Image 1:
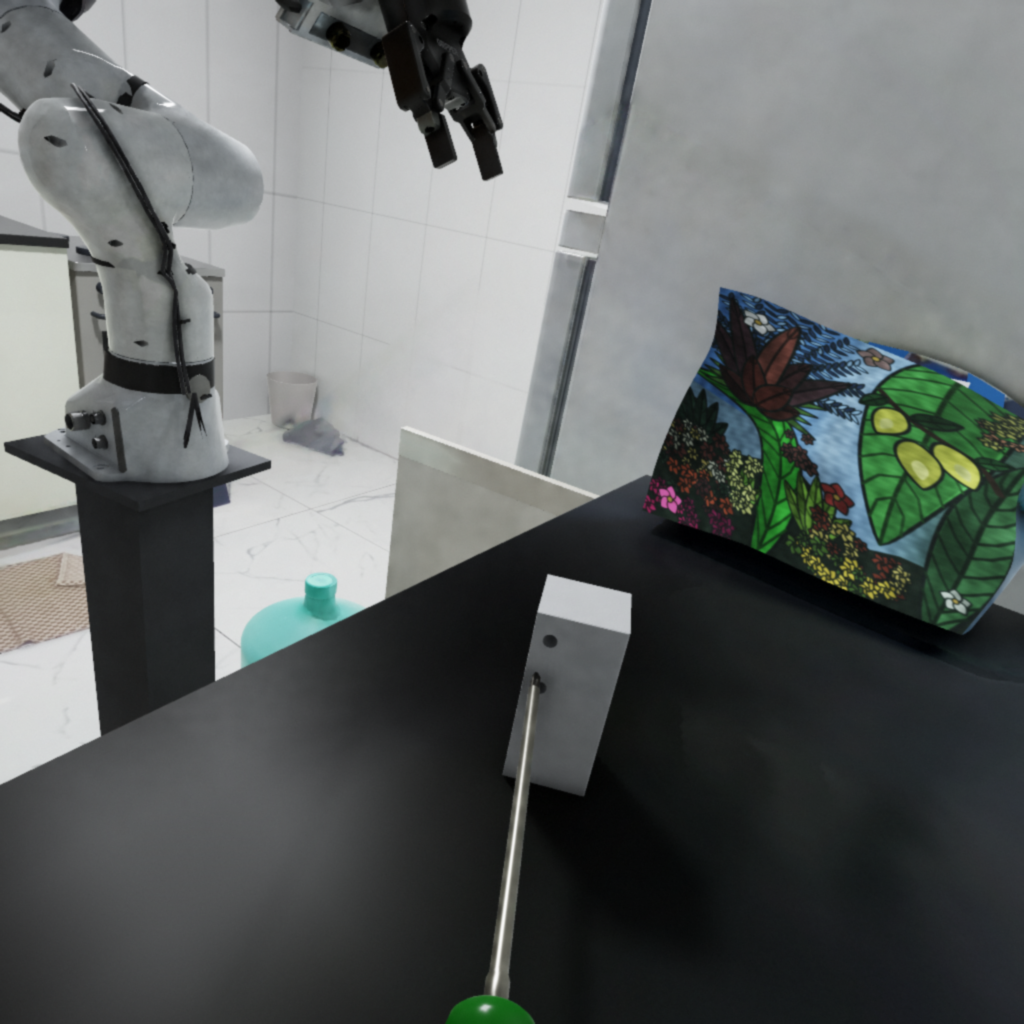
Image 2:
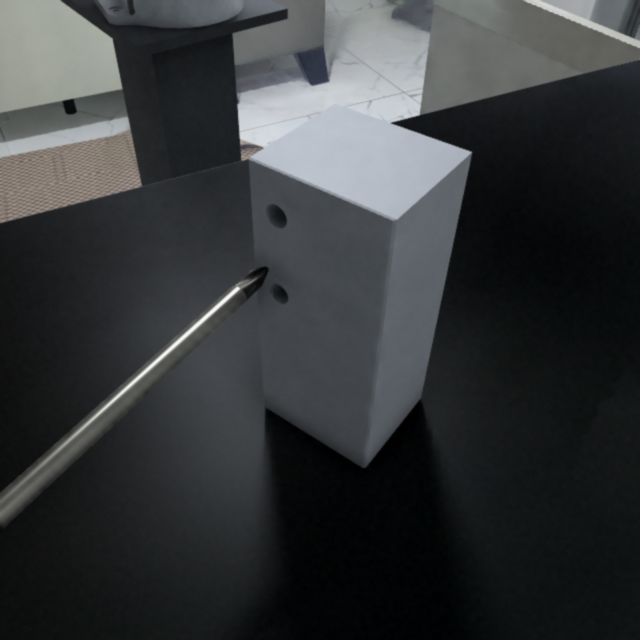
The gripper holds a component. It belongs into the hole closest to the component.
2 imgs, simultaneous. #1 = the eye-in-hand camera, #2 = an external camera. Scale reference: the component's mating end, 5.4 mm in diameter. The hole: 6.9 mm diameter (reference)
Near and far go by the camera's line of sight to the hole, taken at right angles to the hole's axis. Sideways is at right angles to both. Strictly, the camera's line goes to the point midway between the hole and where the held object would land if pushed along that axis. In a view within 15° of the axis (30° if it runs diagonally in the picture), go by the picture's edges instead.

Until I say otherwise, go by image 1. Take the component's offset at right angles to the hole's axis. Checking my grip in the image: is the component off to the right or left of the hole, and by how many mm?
Left, 3.0 mm

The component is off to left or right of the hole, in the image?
Left

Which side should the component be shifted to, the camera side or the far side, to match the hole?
The far side, 8.5 mm.

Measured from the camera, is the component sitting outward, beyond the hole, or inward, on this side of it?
Inward

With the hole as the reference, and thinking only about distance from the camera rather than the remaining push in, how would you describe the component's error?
Closer to the camera than the target

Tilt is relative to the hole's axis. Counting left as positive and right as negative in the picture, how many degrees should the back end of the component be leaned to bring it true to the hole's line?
4°
